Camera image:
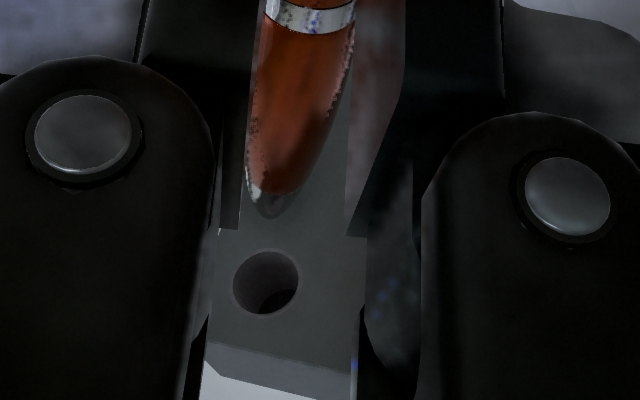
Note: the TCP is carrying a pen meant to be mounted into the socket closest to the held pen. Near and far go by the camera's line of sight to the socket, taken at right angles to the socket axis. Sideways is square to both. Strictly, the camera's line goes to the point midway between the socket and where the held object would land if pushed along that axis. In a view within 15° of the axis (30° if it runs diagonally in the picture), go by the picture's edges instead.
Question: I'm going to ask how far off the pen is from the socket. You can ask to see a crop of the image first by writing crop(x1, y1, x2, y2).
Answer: crop(30, 50, 370, 390)
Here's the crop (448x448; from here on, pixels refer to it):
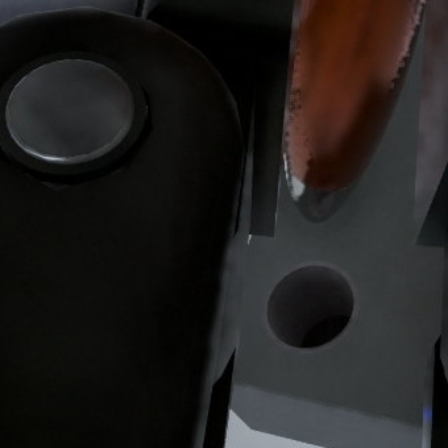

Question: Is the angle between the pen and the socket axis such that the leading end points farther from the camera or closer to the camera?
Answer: Farther

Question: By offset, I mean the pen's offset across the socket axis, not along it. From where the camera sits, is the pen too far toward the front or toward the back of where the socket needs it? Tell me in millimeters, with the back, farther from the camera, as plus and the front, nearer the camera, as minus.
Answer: +7 mm

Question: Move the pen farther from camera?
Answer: No

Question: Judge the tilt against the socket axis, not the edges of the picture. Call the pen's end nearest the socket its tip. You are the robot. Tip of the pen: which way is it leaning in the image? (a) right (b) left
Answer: b

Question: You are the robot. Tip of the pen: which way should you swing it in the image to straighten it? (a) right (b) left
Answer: a

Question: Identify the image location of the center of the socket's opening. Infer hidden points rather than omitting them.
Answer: [310, 306]

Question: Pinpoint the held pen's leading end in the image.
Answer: [315, 211]

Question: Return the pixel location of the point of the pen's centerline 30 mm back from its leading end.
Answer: [341, 80]

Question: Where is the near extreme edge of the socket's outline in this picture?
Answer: [329, 342]

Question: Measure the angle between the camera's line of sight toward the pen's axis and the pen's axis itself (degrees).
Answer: 27 deg

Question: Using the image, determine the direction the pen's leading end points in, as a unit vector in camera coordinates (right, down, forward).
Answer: [-0.15, 0.46, 0.88]

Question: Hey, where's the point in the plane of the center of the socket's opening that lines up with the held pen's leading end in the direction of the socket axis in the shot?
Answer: [330, 241]

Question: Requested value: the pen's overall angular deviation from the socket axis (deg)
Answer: 19 deg
